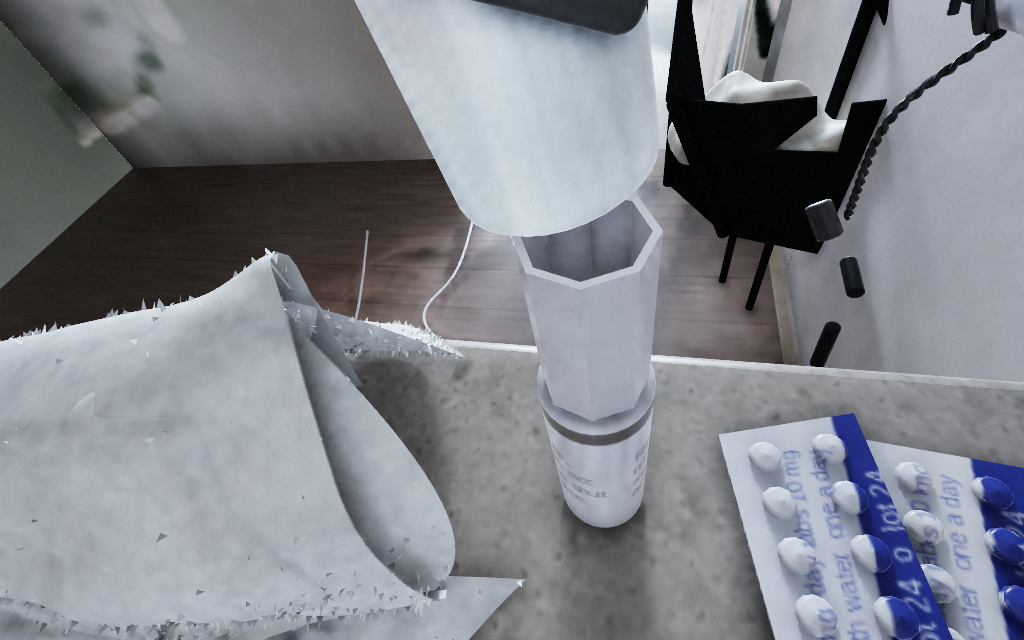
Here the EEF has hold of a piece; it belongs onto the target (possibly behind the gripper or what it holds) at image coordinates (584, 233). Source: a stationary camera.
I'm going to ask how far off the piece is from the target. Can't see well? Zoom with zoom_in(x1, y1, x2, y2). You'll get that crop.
zoom_in(330, 0, 820, 490)
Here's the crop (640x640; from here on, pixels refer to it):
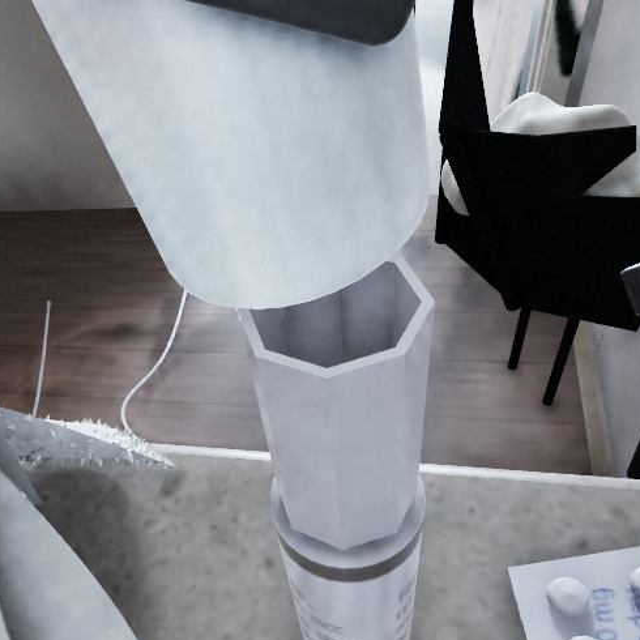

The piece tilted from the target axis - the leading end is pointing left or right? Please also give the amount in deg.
Right, 8.7°

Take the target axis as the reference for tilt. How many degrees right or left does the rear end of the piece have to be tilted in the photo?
8.7° right.

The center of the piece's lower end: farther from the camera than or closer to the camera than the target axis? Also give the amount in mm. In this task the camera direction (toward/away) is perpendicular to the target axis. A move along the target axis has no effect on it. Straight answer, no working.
0.0 mm

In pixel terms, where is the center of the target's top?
[332, 304]

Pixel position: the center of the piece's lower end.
[294, 226]

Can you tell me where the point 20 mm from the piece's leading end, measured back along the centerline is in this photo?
[239, 40]

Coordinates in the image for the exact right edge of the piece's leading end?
[428, 190]

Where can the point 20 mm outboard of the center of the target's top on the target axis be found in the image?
[321, 156]

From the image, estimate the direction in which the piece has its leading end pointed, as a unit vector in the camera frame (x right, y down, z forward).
[0.32, 0.61, 0.73]

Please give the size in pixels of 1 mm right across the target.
8.0

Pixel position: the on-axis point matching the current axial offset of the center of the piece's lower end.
[326, 222]

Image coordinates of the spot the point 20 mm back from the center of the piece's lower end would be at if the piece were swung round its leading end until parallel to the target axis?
[272, 33]
